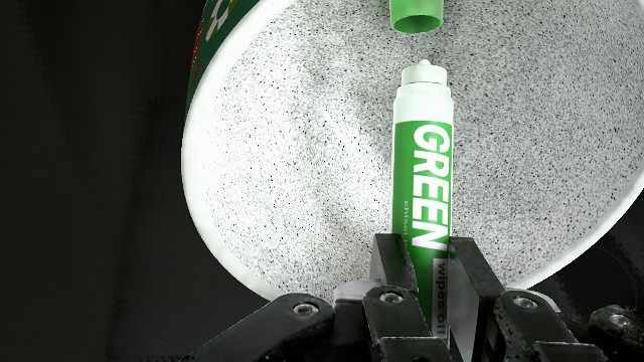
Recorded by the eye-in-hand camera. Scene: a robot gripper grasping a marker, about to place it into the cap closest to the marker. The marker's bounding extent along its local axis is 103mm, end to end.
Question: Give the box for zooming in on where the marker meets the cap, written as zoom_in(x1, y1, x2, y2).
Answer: zoom_in(300, 0, 600, 300)
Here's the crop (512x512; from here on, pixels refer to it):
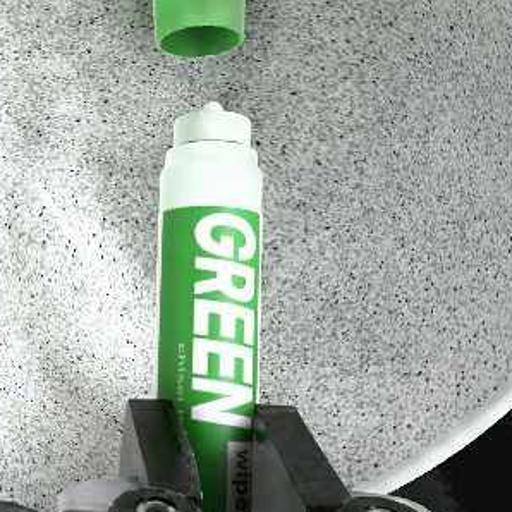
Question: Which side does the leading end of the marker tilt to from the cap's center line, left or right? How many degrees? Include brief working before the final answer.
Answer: Leading end at (212, 102)
50 mm back along its center line: (205, 381)
If it were straight, that would be at (221, 381)
The difference has a component of 16.1 px left
At about 5.86 px/mm, that's 16.1 / 5.86 = 2.7 mm
Its rear end leans asin(2.7 / 50) = 3° that way, so its leading end points right
So: right, 3 degrees
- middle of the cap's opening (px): (199, 41)
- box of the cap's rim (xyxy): [160, 25, 240, 56]
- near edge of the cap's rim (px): (199, 26)
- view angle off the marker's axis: 71 degrees
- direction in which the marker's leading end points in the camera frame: [0.05, -0.99, 0.12]
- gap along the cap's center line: 11.6 mm
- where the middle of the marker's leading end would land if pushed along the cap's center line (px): (210, 40)
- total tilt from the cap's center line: 3 degrees
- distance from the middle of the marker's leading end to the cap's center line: 1.9 mm
